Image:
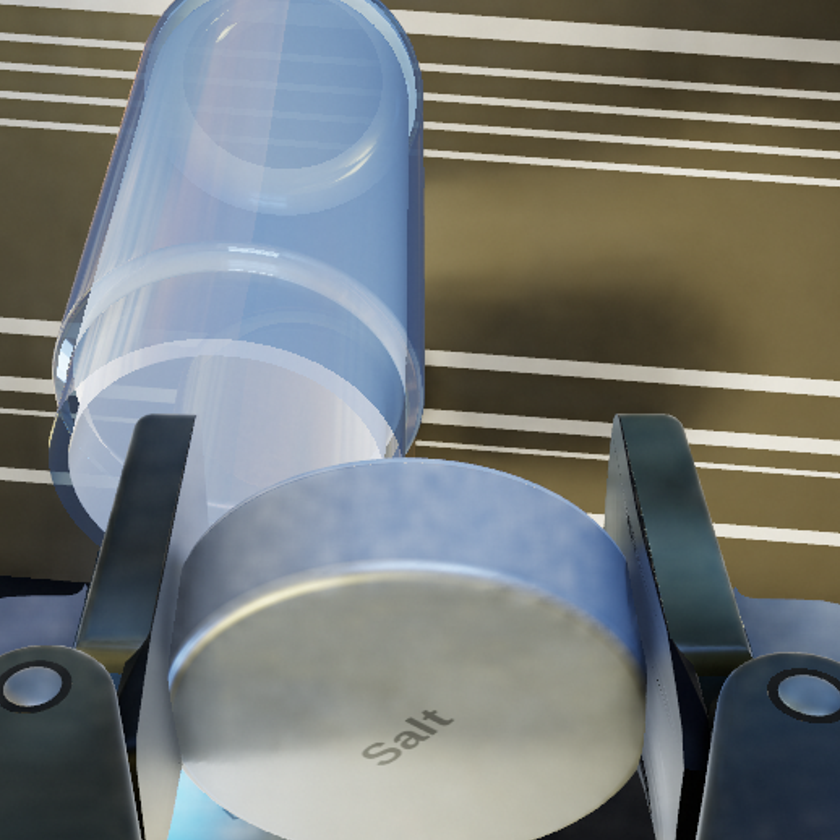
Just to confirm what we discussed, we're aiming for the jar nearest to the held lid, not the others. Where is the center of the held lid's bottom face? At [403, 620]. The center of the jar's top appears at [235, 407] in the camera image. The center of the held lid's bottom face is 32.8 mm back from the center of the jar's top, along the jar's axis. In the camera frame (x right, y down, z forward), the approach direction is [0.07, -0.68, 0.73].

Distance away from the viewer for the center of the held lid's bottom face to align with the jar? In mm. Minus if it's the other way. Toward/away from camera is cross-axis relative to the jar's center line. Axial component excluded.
+3.9
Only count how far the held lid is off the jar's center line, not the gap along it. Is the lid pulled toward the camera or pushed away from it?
pulled
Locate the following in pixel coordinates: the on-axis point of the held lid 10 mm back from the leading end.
[404, 706]
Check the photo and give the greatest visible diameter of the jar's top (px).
362
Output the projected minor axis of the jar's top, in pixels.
267
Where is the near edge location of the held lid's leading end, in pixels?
[429, 455]
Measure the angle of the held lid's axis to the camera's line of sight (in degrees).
51
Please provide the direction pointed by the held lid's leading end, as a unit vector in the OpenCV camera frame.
[0.05, -0.68, 0.73]
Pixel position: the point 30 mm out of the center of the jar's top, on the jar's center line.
[206, 608]
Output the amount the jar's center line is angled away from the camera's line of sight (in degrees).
42
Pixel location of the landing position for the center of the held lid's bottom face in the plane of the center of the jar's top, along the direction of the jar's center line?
[406, 395]
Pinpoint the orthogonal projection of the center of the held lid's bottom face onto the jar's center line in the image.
[203, 630]
